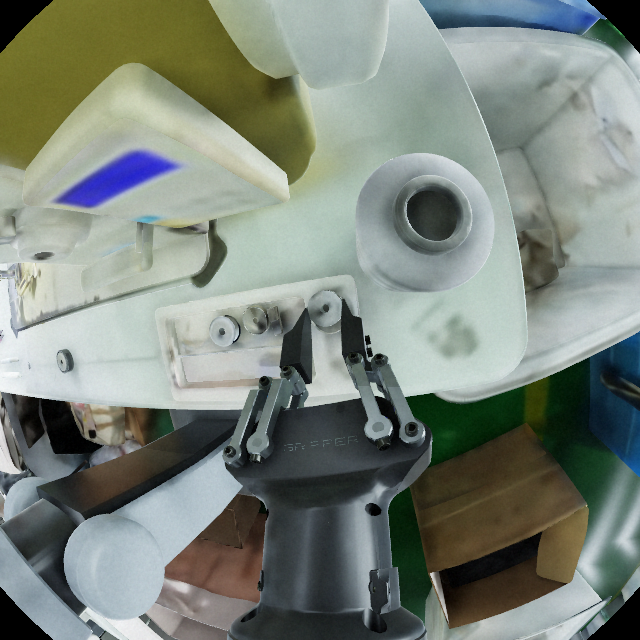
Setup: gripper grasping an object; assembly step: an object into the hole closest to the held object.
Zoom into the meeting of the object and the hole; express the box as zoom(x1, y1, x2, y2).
zoom(280, 250, 380, 350)
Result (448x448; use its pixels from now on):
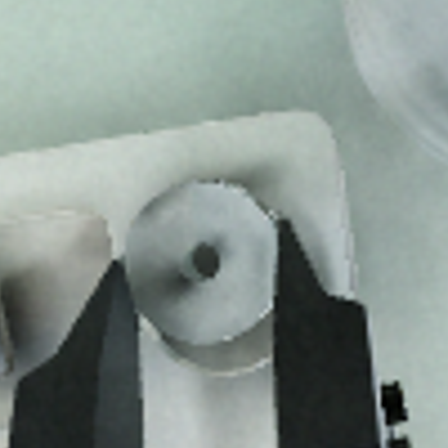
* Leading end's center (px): (211, 258)
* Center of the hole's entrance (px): (219, 294)
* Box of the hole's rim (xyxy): [137, 211, 302, 376]
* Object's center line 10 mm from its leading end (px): (201, 262)
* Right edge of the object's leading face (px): (288, 260)
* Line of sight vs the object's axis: 10 degrees
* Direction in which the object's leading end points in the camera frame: [0.18, -0.10, 0.98]
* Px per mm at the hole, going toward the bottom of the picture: 6.0
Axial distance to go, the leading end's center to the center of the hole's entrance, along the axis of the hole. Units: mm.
Hard to tell from nearly end-on: roughly 0 to 5 mm. A side view would settle it.
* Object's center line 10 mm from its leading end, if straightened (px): (203, 264)
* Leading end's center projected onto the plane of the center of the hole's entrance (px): (212, 258)
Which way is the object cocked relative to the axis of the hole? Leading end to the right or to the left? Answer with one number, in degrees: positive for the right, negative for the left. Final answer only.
1
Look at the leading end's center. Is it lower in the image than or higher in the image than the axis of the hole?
Higher
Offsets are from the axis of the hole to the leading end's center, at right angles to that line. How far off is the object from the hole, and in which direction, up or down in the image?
6 mm up
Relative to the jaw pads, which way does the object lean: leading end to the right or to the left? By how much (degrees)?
0 degrees
